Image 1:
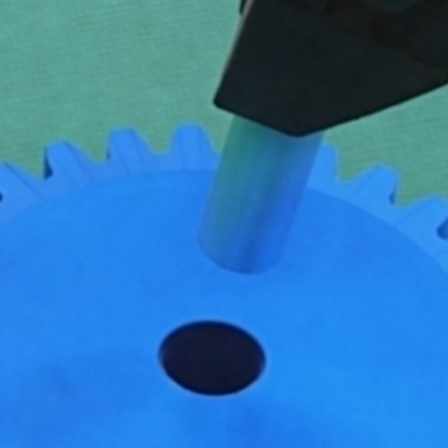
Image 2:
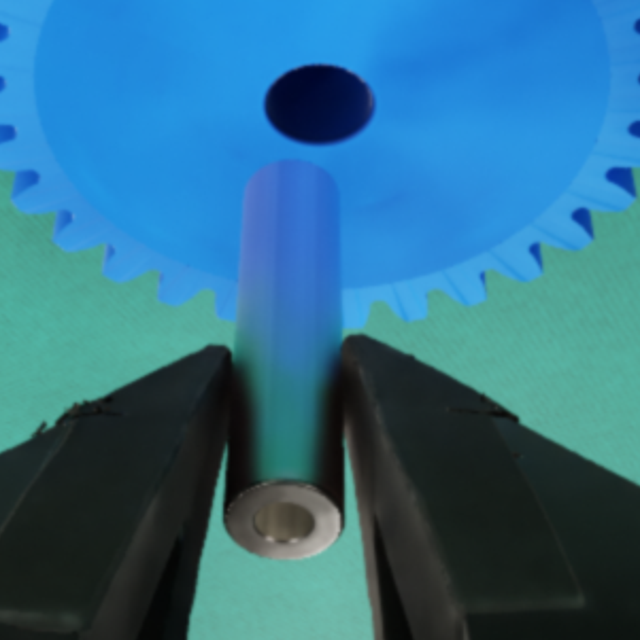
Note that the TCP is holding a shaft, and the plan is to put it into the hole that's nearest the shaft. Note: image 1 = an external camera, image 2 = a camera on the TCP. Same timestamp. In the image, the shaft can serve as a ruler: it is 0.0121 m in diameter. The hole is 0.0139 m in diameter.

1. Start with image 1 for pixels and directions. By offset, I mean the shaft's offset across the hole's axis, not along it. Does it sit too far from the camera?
Yes.
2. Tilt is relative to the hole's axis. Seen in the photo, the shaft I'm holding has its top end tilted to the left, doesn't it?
No
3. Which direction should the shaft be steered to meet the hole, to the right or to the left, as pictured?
It should be steered to the left.
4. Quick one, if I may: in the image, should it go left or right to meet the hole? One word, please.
left
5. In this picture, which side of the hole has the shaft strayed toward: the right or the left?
It has strayed toward the right.
